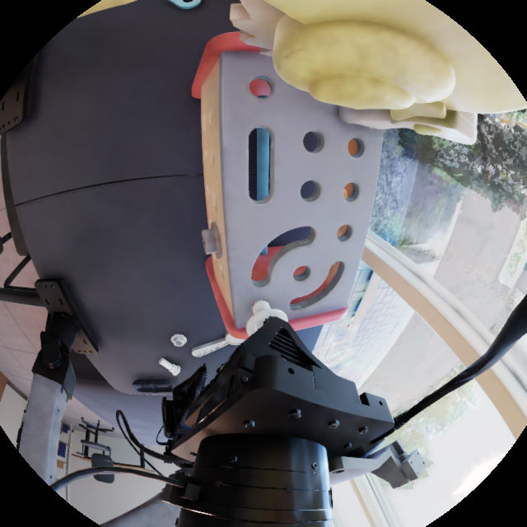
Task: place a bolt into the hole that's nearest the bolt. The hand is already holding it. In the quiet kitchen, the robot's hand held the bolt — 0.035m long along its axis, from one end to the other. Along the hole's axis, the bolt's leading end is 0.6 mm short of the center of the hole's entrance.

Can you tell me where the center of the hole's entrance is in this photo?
[260, 306]
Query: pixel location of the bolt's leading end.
[260, 305]
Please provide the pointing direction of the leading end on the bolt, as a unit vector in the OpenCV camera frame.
[-0.24, -0.51, 0.83]
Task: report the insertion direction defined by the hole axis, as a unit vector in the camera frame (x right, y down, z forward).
[-0.25, -0.52, 0.82]
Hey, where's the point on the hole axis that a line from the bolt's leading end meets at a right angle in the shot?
[260, 307]
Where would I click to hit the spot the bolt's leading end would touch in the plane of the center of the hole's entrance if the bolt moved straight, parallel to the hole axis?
[260, 305]
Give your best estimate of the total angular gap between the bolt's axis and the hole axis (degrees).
0.8°
